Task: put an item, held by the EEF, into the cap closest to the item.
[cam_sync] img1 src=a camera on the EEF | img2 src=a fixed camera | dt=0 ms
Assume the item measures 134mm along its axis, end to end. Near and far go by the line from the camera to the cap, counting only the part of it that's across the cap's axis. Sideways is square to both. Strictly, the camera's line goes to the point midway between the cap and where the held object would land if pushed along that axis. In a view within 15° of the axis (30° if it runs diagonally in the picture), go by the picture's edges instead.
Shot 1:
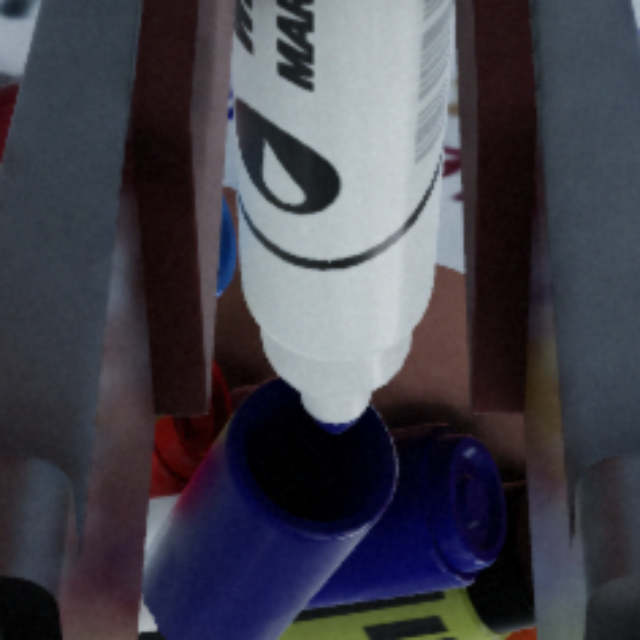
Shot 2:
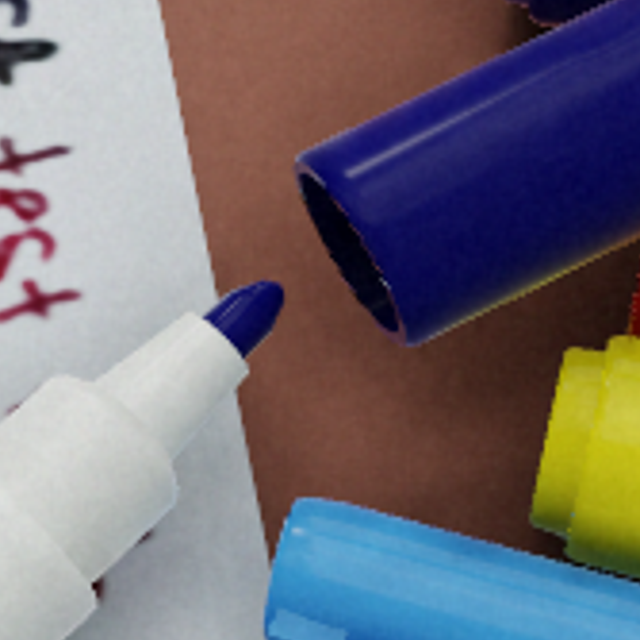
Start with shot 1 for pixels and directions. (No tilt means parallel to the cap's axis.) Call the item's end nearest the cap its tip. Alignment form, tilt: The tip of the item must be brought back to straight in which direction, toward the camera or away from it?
The tip must be brought back 10.3° toward the camera.
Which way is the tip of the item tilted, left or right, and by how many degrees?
Right, 15.2 degrees
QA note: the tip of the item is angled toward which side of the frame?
Right
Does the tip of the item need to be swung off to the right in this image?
No.
